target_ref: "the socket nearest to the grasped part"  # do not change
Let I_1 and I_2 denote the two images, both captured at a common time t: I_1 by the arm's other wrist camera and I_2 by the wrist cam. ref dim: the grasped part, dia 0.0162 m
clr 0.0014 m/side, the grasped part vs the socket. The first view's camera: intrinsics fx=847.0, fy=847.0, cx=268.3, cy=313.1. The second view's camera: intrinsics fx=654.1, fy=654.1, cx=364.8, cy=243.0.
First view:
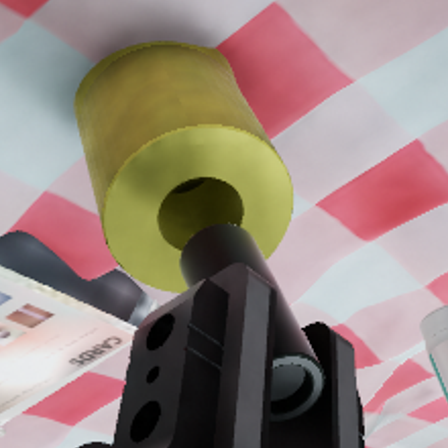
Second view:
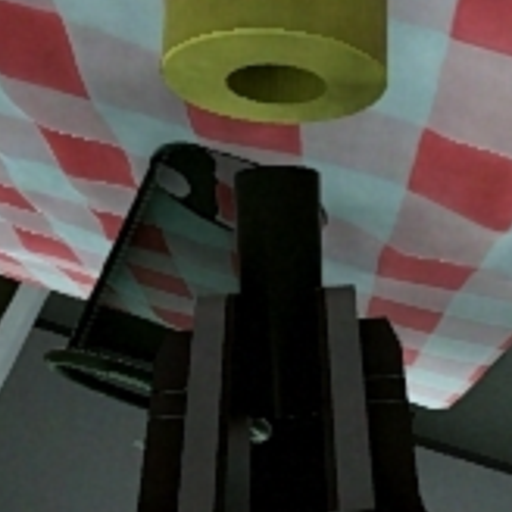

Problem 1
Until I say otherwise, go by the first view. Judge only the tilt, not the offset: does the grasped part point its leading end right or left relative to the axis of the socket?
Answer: left
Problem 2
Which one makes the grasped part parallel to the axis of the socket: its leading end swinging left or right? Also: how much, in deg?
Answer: right, 2 degrees
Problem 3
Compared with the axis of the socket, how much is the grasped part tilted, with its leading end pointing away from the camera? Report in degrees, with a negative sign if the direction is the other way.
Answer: 5
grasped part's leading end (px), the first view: (219, 259)
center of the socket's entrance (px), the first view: (201, 216)
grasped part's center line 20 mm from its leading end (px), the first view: (245, 311)
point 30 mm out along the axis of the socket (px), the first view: (235, 298)
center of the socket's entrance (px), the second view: (276, 85)
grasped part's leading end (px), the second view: (276, 173)
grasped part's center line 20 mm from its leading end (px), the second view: (281, 281)
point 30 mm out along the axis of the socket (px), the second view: (272, 241)
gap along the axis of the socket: 17.2 mm
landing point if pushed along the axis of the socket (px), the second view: (278, 86)
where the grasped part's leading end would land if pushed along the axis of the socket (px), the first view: (200, 214)
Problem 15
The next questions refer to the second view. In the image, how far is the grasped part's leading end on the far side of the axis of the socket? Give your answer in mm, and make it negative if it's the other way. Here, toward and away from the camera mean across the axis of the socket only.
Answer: 0.2
